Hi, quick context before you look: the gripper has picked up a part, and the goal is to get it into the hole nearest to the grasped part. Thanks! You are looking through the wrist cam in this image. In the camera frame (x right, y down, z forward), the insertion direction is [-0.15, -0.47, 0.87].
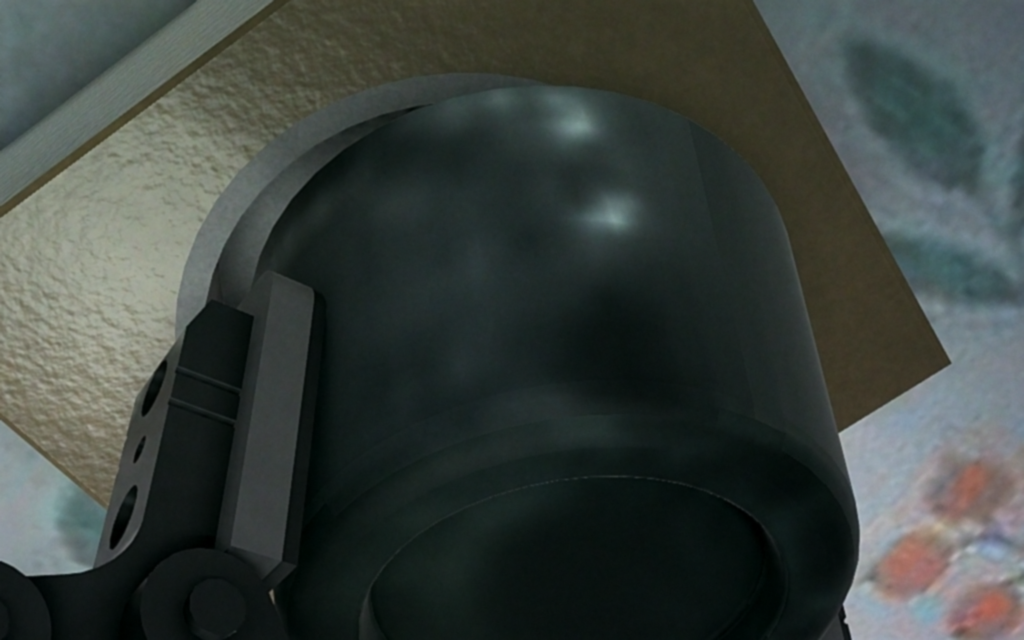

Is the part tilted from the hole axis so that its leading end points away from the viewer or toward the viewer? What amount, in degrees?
12° toward

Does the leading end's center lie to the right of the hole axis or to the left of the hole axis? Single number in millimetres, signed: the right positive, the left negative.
10.1

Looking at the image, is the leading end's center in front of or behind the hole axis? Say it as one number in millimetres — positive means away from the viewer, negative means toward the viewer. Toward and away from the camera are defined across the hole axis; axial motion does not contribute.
-7.9
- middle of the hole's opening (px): x=461, y=344
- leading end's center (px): x=525, y=325
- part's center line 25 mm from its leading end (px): x=547, y=453
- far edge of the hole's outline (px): x=516, y=531
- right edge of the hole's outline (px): x=700, y=277
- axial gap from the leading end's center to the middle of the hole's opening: 13.4 mm
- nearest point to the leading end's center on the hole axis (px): x=470, y=388
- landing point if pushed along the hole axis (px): x=511, y=284
